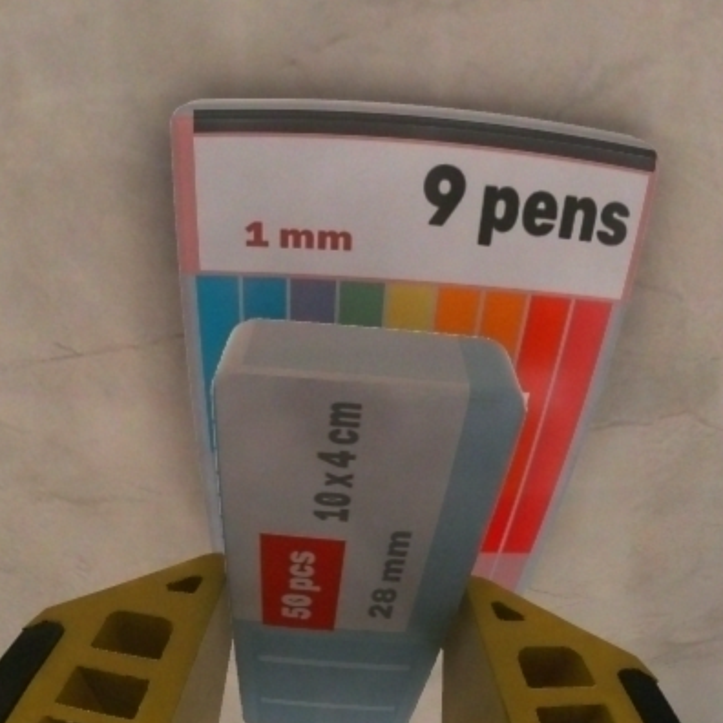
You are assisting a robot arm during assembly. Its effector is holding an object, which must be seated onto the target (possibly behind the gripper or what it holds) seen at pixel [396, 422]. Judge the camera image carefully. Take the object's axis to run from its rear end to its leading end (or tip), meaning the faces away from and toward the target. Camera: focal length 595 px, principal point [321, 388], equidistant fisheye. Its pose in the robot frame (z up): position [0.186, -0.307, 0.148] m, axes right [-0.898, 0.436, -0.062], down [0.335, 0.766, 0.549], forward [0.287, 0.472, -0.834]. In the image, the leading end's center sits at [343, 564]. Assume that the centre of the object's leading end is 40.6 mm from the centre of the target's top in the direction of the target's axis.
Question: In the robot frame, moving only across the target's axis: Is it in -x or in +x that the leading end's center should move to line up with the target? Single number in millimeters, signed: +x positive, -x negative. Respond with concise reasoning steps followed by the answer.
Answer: Move right ≈ 11.1 mm, along [-0.92, 0.38, 0.00]
Move away from the camera ≈ -2.3 mm, along [0.38, 0.92, 0.00]
x: 11.1 × -0.92 + -2.3 × 0.38 = -11.1 mm
So: -11.1
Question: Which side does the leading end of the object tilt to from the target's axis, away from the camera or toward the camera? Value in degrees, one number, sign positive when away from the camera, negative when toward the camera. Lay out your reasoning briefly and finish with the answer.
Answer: If it were straight, the object would be seen about 50° from end-on
It's seen about 52° from end-on
Its rear end leans 52 - 50 = 2° away from the camera, so its leading end points toward the camera
So: -2
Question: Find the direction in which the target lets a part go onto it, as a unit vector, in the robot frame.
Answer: [0.00, 0.00, -1.00]
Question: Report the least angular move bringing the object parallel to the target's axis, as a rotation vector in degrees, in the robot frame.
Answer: [1, -1, 0]
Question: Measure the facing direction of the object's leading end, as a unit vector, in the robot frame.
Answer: [-0.01, -0.02, -1.00]
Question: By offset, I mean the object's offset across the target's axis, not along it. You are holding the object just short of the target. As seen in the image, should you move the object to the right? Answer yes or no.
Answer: Yes
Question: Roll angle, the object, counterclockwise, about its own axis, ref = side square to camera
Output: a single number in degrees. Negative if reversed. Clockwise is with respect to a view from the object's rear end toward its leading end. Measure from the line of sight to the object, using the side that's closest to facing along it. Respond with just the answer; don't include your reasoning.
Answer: -3
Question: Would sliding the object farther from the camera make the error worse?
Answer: Yes
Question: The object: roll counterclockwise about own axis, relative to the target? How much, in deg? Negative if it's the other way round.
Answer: -2
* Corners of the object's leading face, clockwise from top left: [229, 312], [512, 335], [402, 689], [249, 678]
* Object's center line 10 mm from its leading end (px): [341, 609]
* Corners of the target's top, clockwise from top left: [167, 106], [666, 149], [521, 604], [215, 590]
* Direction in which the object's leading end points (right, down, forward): [0.06, -0.57, 0.82]
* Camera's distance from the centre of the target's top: 13.9 cm
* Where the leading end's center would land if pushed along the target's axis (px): [349, 431]
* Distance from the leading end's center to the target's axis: 11.3 mm
